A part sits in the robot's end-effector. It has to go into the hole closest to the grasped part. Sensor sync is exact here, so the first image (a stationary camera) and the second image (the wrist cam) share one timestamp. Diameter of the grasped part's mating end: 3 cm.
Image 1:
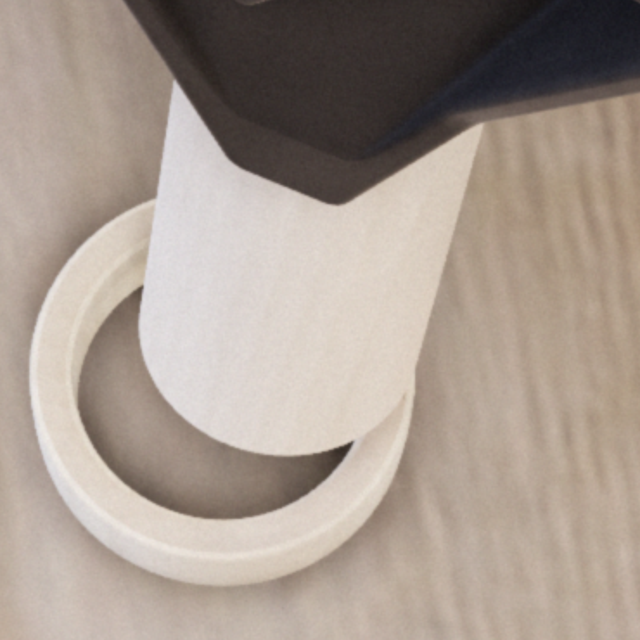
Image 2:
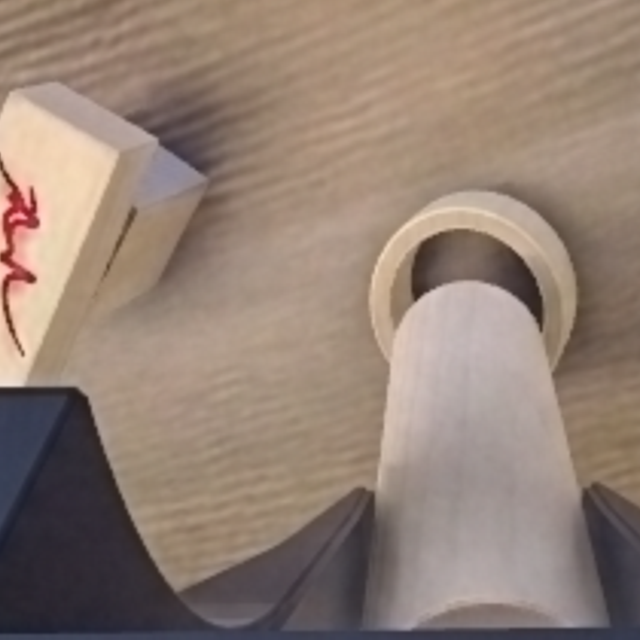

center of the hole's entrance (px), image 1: [221, 370]
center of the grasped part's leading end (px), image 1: [279, 331]
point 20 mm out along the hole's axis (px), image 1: [222, 323]
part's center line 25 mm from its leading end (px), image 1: [305, 210]
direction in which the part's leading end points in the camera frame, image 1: [-0.05, 0.48, 0.88]
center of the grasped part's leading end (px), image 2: [468, 357]
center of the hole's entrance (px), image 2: [464, 310]
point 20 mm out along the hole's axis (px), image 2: [438, 347]
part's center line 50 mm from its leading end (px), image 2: [476, 509]
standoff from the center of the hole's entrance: 9.4 mm
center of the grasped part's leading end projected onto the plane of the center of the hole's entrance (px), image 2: [479, 339]
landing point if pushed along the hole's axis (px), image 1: [277, 353]
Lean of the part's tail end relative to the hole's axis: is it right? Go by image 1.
yes
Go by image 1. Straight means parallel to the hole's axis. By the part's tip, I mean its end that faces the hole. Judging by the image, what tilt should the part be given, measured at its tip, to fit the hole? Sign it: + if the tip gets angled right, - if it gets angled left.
5°
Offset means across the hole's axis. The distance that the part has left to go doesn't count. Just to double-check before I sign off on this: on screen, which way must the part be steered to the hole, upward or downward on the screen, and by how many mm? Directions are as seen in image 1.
Downward, 1.9 mm
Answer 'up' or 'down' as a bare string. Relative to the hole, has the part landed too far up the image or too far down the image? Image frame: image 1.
up
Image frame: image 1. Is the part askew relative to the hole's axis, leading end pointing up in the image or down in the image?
down
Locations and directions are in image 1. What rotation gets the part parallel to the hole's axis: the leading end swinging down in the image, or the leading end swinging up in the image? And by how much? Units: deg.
up, 15°
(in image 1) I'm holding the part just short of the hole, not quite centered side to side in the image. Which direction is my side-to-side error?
Rightward.
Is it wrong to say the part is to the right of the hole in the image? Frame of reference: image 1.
No
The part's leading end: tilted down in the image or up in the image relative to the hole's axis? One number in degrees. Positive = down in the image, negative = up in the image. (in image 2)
-2
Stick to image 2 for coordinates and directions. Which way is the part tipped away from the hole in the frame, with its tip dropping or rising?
rising
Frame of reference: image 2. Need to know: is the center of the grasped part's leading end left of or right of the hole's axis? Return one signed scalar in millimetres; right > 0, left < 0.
+3.1
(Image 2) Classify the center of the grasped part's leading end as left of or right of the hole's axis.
right
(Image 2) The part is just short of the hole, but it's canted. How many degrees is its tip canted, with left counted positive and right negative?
+15°
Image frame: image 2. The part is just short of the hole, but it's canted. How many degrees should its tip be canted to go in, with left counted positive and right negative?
-15°
